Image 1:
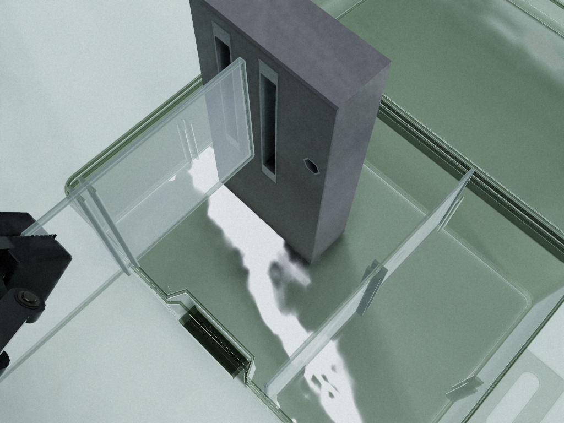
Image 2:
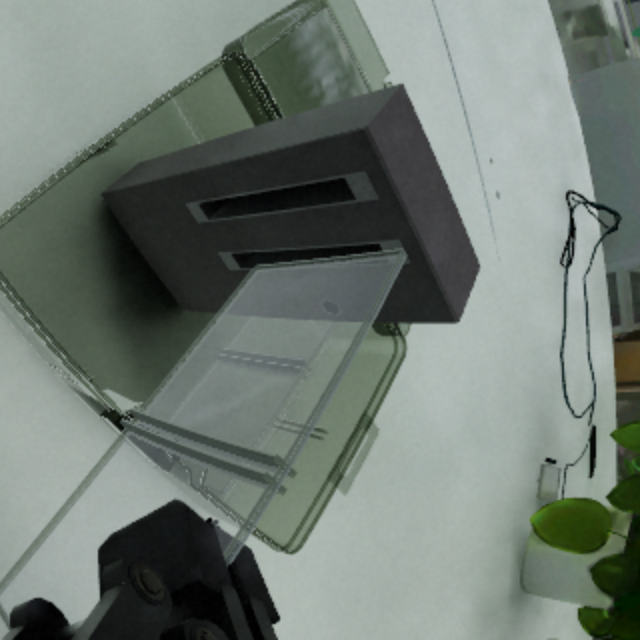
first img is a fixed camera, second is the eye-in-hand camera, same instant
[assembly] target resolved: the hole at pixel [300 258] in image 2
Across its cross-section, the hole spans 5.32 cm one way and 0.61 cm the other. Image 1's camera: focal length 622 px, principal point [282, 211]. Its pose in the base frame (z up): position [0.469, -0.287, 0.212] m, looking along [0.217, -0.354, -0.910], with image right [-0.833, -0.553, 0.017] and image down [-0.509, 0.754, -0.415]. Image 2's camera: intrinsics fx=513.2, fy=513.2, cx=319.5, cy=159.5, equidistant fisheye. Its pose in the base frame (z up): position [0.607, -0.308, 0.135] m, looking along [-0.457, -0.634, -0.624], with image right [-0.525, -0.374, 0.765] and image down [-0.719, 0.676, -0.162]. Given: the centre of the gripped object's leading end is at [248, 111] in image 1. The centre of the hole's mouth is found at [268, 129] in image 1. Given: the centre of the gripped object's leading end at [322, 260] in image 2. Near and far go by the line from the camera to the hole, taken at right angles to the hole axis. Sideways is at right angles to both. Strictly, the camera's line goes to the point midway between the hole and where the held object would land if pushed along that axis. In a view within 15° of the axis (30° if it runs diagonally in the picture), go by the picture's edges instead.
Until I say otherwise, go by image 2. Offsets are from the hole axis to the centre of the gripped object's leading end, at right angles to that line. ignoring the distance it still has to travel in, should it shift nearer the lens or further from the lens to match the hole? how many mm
further from the lens, 12.0 mm
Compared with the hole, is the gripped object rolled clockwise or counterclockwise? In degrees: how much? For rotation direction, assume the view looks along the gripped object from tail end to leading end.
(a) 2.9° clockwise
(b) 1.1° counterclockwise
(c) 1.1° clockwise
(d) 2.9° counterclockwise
d
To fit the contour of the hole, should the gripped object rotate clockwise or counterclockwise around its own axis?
clockwise
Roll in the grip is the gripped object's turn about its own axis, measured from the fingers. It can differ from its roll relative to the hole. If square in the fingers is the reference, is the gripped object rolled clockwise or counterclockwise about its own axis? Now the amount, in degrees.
0.2° clockwise
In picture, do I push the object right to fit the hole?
No
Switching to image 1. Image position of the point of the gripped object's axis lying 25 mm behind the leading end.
[187, 164]
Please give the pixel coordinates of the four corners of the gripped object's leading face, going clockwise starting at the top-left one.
[241, 55], [245, 58], [254, 156], [251, 153]
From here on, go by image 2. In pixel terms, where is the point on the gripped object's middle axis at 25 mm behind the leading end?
[270, 337]
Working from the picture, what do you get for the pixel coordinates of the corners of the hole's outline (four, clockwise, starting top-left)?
[230, 253], [379, 243], [389, 262], [240, 268]
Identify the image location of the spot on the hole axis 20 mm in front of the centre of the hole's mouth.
[260, 310]
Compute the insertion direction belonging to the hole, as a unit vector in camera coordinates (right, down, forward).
[0.46, -0.53, 0.71]
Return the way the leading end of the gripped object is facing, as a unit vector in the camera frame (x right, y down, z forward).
[0.45, -0.54, 0.71]
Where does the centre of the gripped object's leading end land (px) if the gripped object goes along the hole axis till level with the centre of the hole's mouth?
[332, 247]
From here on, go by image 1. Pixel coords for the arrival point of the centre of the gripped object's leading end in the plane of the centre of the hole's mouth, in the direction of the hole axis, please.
[261, 101]
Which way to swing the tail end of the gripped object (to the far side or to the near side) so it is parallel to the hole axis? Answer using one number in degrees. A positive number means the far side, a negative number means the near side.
0.9
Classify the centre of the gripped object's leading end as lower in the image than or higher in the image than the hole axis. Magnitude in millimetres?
8.1 mm higher
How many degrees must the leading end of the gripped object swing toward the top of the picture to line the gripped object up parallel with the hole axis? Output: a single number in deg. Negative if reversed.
-0.6
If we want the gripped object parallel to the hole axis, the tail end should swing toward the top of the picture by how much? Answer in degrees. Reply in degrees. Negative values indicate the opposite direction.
0.6
